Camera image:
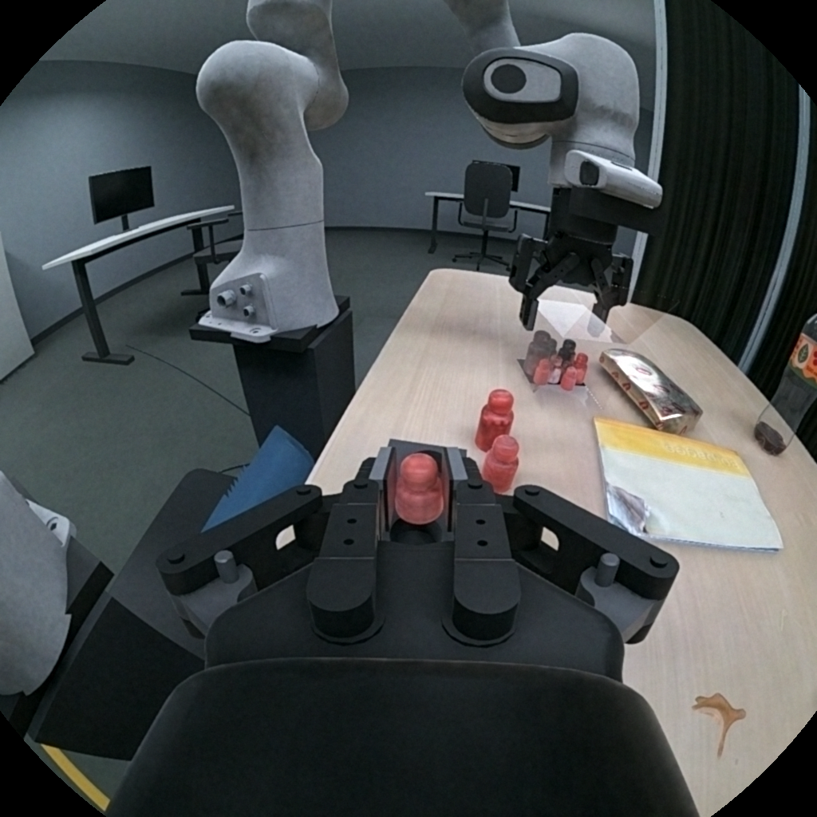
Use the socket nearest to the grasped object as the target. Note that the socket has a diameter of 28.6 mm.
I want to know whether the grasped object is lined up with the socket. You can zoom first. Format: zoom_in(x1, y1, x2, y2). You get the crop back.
zoom_in(340, 430, 510, 600)
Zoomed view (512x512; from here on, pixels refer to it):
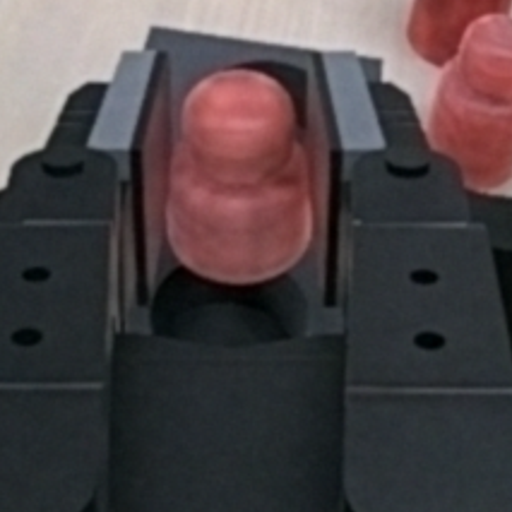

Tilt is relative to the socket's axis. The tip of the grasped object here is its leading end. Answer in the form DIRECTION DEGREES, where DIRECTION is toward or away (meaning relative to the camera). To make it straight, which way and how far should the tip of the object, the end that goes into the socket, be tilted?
away 3.8

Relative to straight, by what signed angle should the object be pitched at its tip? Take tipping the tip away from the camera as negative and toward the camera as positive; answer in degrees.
-3.8°
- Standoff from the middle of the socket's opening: 23.2 mm
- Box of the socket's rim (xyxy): [149, 251, 310, 385]
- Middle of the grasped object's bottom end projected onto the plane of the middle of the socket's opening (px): (230, 308)
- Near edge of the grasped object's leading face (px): (232, 285)
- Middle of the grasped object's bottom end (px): (239, 230)
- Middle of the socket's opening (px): (230, 315)
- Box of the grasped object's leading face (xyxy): [168, 180, 309, 285]
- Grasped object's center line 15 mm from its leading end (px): (238, 165)

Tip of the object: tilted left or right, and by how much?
Right by 4.2°
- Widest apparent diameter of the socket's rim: 162 px
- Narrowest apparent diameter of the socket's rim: 133 px

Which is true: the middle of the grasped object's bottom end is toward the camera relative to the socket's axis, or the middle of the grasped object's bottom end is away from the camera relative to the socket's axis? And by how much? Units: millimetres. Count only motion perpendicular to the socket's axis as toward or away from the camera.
1.7 mm away

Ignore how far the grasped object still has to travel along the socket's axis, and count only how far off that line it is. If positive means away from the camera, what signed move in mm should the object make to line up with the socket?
-1.7 mm
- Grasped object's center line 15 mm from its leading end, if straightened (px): (245, 170)
